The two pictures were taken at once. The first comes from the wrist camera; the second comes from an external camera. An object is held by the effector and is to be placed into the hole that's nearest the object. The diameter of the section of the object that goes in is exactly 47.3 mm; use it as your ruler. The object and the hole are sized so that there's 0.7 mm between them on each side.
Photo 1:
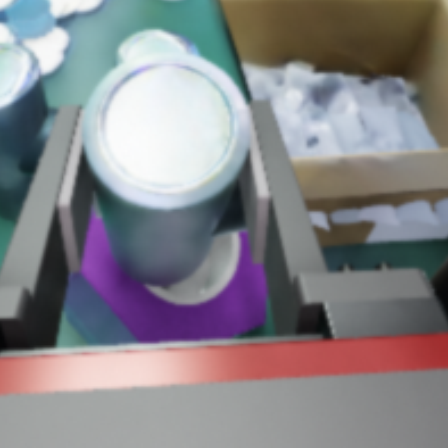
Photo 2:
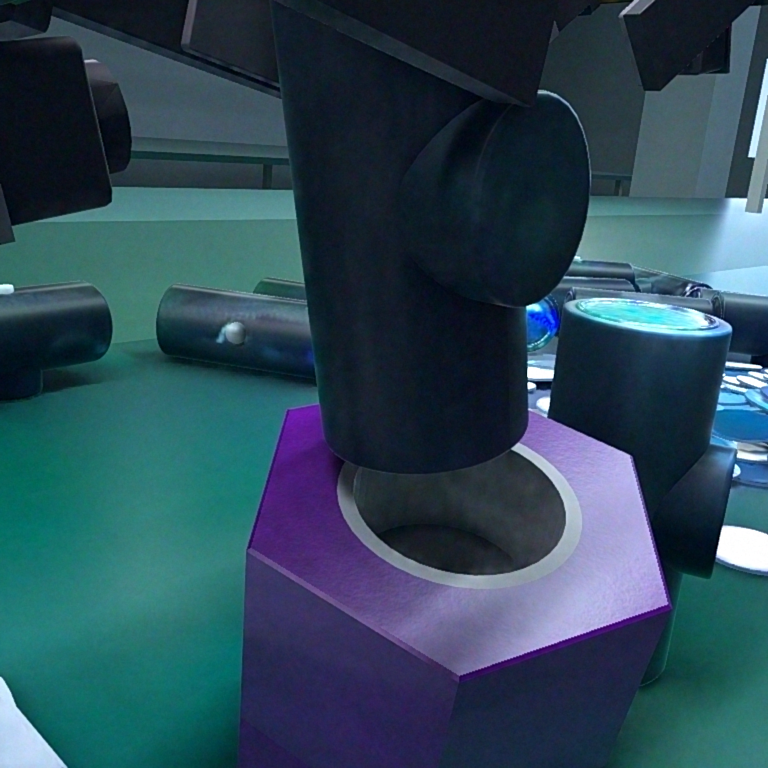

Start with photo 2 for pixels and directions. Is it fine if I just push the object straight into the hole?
Not yet. Swing the object's rear end 12.6° to the right and 7.8° nearer to the camera, pivoting on its leading end. Shift the object 11 mm to the right and 9 mm nearer to the camera. Then guide it straight in.

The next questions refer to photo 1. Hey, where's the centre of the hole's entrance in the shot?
(184, 235)

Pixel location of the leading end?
(161, 227)

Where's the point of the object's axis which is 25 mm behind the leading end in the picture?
(162, 210)

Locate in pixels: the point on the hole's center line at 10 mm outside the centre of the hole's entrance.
(191, 229)

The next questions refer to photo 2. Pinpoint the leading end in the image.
(425, 428)

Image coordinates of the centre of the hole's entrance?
(459, 496)

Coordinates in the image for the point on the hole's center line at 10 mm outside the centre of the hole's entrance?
(466, 462)

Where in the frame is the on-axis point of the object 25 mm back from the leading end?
(418, 327)

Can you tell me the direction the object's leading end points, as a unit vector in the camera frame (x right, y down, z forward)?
[0.08, 0.91, 0.41]

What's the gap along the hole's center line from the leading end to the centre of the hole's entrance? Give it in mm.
10 mm

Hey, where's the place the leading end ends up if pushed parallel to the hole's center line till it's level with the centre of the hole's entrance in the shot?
(419, 462)

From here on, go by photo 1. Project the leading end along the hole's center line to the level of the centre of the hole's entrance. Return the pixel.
(155, 234)

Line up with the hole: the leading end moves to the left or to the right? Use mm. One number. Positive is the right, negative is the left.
14

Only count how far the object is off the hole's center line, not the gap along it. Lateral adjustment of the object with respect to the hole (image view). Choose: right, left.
Right
